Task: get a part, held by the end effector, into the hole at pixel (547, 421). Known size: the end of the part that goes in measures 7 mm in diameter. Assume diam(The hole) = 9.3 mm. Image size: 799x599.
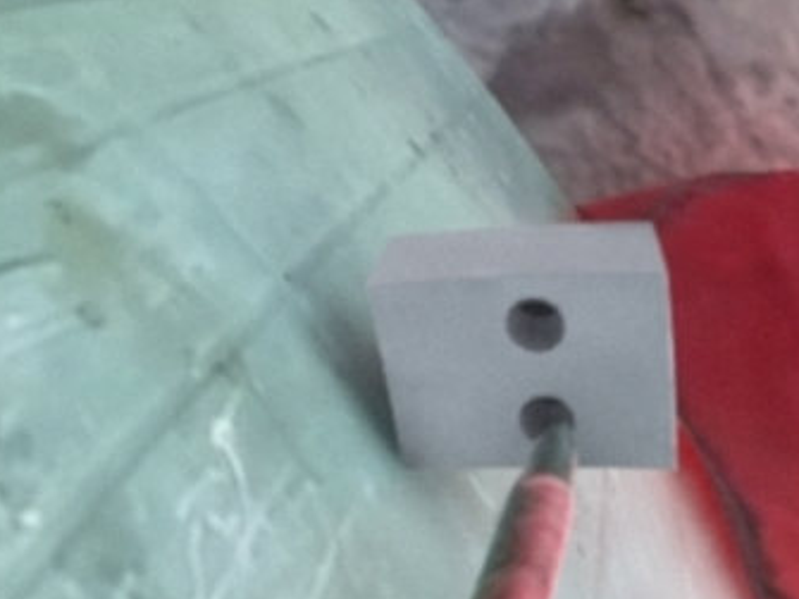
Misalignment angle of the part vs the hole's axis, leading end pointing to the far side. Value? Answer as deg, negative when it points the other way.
+2
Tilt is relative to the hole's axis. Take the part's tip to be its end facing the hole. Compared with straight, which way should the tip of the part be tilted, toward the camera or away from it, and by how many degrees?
Toward the camera, 2°
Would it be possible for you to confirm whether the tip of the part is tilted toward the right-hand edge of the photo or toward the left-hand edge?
It is tilted toward the right-hand edge.
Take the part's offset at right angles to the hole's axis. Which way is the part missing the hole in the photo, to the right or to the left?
It's missing it to the right.
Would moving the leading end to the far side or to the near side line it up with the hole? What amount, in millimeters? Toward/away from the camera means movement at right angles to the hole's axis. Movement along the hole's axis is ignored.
Far side, 7.9 mm
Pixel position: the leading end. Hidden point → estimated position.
[561, 431]
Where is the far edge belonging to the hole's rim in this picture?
[545, 446]
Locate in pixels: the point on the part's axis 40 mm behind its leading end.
[517, 576]
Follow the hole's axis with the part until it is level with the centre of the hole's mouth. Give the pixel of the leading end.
[563, 379]
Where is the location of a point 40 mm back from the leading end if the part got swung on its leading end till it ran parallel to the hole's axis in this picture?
[552, 591]
